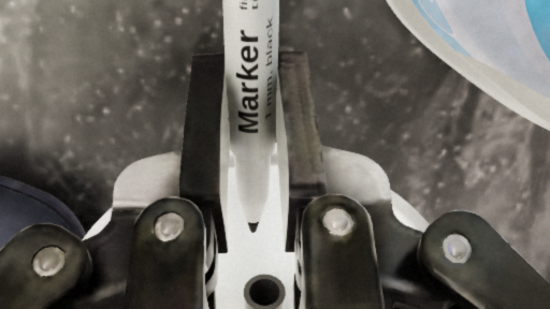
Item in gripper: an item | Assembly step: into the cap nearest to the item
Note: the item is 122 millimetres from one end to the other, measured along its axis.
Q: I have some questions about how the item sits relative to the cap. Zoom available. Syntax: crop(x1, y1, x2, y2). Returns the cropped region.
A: crop(160, 99, 370, 309)
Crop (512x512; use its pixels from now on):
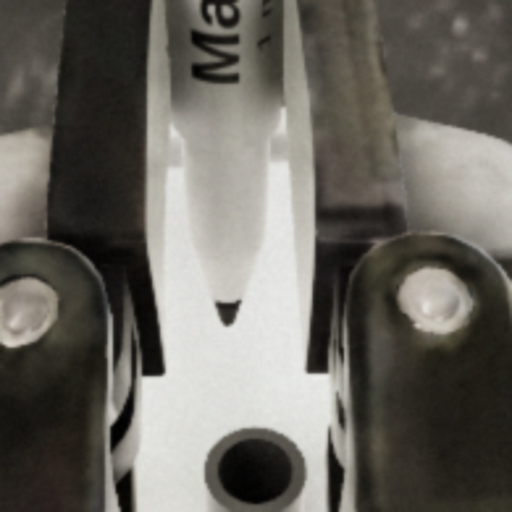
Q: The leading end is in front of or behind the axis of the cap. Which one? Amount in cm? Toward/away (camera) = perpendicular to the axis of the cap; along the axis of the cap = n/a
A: 0.2 cm behind
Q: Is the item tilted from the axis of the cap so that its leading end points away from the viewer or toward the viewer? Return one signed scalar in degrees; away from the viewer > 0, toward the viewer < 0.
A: 1
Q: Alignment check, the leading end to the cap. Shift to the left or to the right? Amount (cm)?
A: 0.4 cm right
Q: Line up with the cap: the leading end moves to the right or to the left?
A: right
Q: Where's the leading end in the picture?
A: (227, 323)
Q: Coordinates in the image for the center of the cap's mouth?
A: (255, 471)
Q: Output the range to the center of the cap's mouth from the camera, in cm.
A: 19.5 cm
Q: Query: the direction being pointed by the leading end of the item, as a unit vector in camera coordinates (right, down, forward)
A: [-0.02, 0.68, 0.74]
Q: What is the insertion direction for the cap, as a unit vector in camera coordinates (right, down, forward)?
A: [-0.03, 0.69, 0.72]
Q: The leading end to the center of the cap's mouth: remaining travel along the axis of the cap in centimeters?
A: 2.8 cm
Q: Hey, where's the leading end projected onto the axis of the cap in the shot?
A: (259, 337)
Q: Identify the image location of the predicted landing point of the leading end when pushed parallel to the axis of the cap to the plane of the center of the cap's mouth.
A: (227, 457)
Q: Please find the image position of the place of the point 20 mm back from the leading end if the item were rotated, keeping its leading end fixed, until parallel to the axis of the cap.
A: (228, 207)
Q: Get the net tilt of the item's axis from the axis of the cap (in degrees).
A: 1
